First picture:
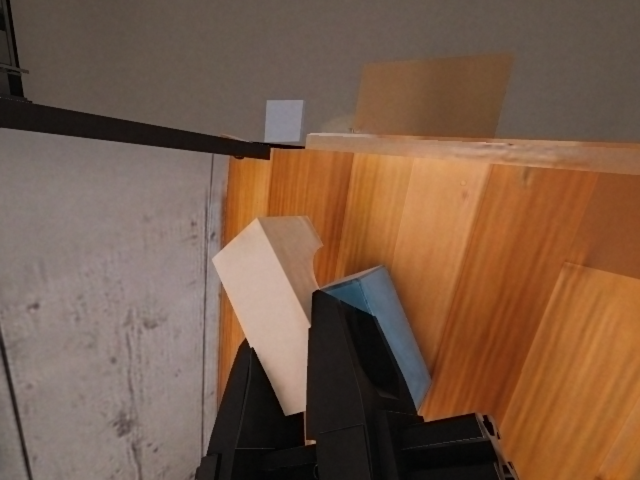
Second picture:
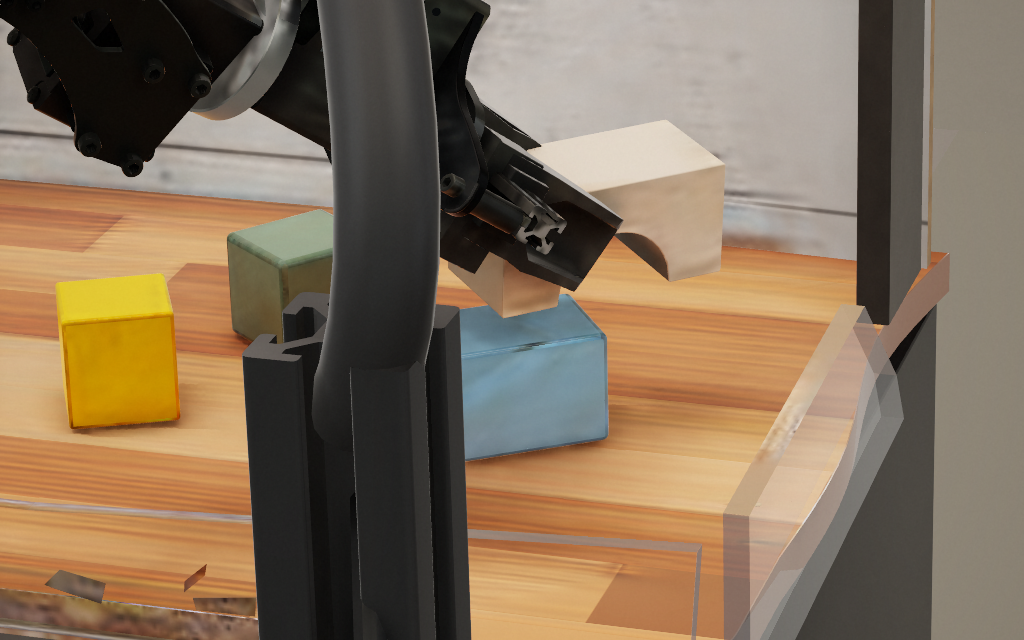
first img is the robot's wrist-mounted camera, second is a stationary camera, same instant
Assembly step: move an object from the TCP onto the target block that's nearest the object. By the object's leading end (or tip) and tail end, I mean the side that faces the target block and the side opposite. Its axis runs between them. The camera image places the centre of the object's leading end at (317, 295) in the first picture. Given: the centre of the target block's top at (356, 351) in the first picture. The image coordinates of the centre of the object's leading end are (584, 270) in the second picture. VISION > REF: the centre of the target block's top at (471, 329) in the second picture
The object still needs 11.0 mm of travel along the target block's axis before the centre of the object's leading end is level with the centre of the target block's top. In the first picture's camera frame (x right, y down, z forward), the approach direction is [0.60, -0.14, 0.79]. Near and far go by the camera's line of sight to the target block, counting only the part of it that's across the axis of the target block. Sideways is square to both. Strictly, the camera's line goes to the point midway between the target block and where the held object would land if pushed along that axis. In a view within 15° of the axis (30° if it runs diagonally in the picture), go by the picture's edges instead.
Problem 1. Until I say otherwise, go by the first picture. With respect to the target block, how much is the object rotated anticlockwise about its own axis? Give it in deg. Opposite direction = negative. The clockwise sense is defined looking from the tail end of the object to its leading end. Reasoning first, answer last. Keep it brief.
Across its leading end, its midline runs from (285, 233) to (352, 364)
Matched to the target block, that would run from (293, 228) to (342, 366)
So it's rolled about 10° anticlockwise
Answer: +10
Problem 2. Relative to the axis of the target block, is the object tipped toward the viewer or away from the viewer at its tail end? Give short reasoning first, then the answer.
Leading end at (317, 295)
20 mm back along its center line: (286, 309)
If it were straight, that would be at (283, 311)
The difference has a component of 3.5 px toward the viewer
At about 1.91 px/mm, that's 3.5 / 1.91 = 1.8 mm
Its tail end leans asin(1.8 / 20) = 5° that way, so its leading end points away from the viewer
Answer: Toward
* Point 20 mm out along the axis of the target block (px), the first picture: (330, 375)
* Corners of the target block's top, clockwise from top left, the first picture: (308, 293), (357, 277), (414, 422), (355, 418)
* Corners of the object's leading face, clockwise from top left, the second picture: (447, 270), (662, 225), (721, 271), (502, 319)
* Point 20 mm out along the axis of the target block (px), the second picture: (469, 253)
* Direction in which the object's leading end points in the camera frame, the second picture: [-0.02, 0.89, 0.45]
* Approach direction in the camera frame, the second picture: [0.03, 0.92, 0.38]
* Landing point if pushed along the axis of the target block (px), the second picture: (585, 312)
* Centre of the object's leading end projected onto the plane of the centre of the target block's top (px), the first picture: (331, 287)
